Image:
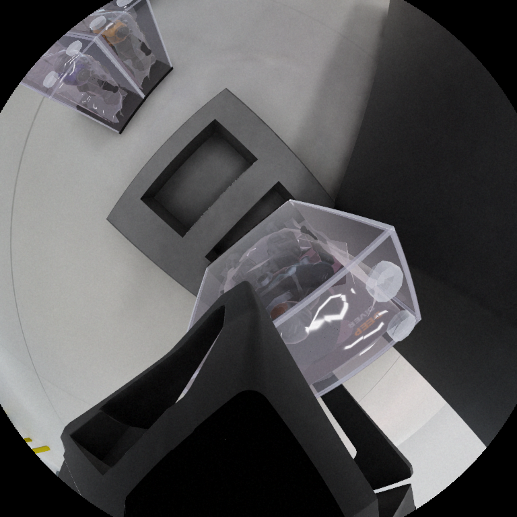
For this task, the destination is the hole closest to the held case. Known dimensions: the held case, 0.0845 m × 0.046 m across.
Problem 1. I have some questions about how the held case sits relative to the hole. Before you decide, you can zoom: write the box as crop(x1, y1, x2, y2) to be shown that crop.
crop(90, 120, 410, 440)
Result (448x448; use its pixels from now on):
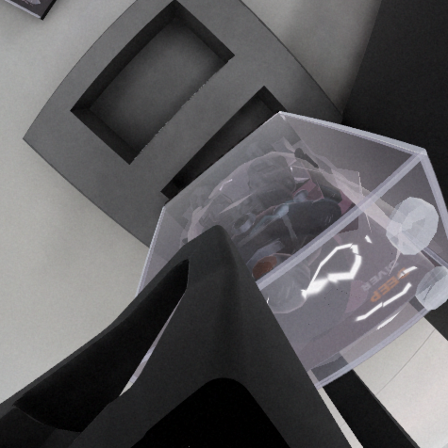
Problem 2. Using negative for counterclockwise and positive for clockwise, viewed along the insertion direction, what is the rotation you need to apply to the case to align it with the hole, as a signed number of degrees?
-6°
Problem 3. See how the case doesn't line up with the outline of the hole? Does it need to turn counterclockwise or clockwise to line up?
counterclockwise
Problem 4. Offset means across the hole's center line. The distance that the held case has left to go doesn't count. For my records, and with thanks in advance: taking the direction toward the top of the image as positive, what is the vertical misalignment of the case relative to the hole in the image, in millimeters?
-11 mm
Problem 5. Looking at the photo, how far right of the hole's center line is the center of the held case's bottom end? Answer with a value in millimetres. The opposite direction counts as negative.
1
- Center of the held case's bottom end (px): [244, 187]
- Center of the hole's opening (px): [240, 165]
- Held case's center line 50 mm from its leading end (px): [260, 223]
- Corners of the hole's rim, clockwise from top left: [264, 85], [315, 143], [218, 239], [160, 191]
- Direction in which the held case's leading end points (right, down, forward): [-0.11, -0.33, 0.94]
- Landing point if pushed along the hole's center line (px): [241, 183]
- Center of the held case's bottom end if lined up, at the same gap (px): [243, 169]
